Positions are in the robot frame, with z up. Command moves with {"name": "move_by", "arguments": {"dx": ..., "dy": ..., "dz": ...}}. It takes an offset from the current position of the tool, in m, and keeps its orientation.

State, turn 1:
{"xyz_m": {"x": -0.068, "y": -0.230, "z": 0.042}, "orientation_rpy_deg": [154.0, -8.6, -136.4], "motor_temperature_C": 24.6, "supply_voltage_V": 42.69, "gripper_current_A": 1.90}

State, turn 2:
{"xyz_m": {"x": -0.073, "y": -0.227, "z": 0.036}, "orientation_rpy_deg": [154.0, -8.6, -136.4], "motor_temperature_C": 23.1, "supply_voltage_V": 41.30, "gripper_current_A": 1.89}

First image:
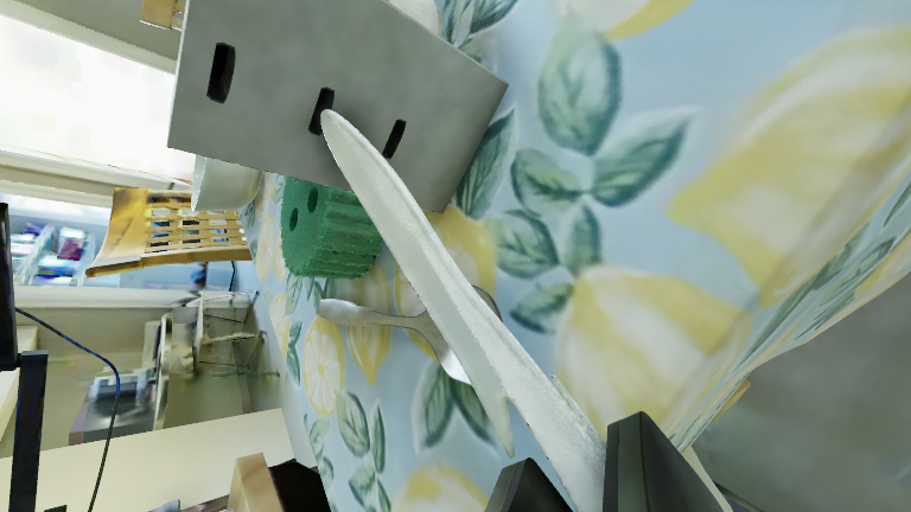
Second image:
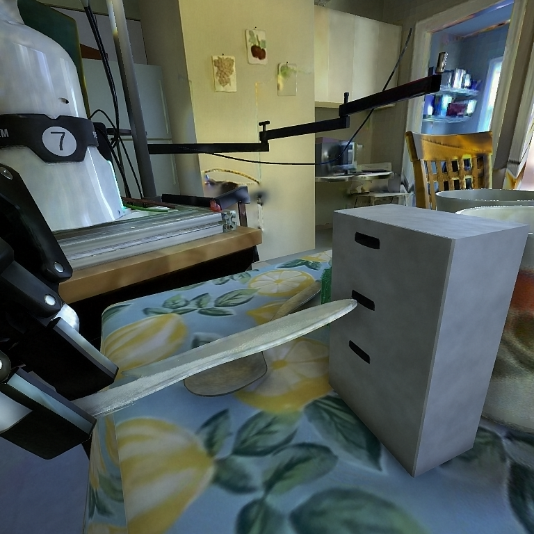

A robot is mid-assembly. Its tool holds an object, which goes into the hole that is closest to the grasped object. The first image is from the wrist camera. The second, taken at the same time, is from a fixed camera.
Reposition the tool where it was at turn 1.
{"name": "move_by", "arguments": {"dx": 0.005, "dy": -0.003, "dz": 0.006}}
